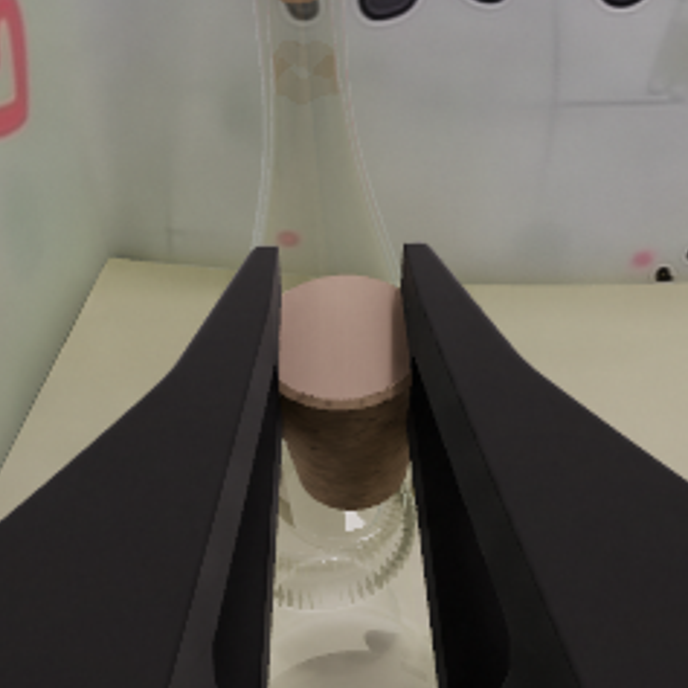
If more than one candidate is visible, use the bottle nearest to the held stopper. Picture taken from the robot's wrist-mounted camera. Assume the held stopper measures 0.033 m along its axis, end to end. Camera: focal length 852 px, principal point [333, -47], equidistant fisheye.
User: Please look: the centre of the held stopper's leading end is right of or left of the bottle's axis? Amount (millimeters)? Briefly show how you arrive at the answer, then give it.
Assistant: Leading end at [352, 467], bottle at [312, 491]
Gap along the axis ≈ 2.6 mm
Pushed straight in, it lands at [353, 475]
Its miss has a component of 42.7 px right
Scale that way ≈ 6.53 px/mm
Offset = 42.7 / 6.53 = 6.5 mm
=> right, 6.5 mm
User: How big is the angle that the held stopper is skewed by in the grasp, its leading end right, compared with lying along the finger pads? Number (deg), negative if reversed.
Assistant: 3
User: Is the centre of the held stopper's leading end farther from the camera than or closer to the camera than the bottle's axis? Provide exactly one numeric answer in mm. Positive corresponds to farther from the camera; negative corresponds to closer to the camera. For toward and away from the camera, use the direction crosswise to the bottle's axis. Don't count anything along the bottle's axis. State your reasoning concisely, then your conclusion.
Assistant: Leading end at [352, 467], bottle at [312, 491]
Gap along the axis ≈ 2.6 mm
Pushed straight in, it lands at [353, 475]
Its miss has a component of 11.0 px farther from the camera
Scale that way ≈ 5.26 px/mm
Offset = 11.0 / 5.26 = 2.1 mm
=> 2.1
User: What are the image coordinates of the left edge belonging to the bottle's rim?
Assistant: [239, 496]
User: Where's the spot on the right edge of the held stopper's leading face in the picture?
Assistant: [407, 460]
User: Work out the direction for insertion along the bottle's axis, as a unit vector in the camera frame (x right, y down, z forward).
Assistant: [0.05, 0.91, 0.40]
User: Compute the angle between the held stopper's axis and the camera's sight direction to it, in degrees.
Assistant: 31°
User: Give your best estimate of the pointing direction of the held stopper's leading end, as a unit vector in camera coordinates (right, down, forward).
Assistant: [0.05, 0.91, 0.41]
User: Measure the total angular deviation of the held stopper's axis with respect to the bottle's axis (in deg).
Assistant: 1°
